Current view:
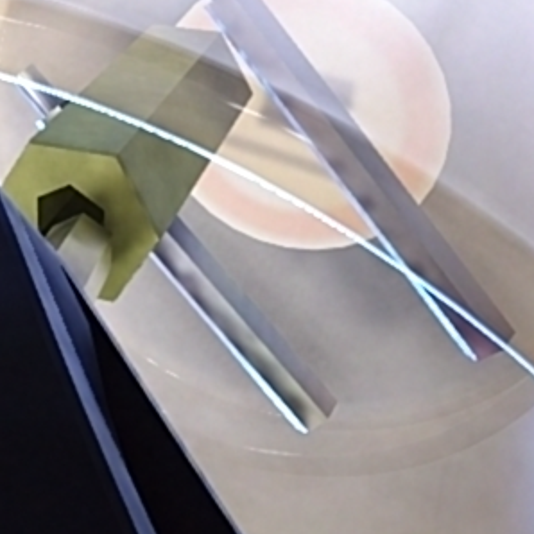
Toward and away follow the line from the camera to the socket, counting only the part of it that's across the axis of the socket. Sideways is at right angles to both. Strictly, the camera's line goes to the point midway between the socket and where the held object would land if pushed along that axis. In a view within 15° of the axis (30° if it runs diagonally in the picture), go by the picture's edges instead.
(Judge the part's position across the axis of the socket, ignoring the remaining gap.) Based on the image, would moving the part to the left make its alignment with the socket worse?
No

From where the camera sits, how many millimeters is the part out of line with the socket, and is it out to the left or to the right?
1.9 mm, to the right

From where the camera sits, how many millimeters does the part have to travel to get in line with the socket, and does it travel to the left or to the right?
1.9 mm, to the left

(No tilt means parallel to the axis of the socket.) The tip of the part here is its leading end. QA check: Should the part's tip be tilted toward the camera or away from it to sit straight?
The tip should be tilted 15° toward the camera.

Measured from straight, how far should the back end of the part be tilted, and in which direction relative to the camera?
15°, away from the camera
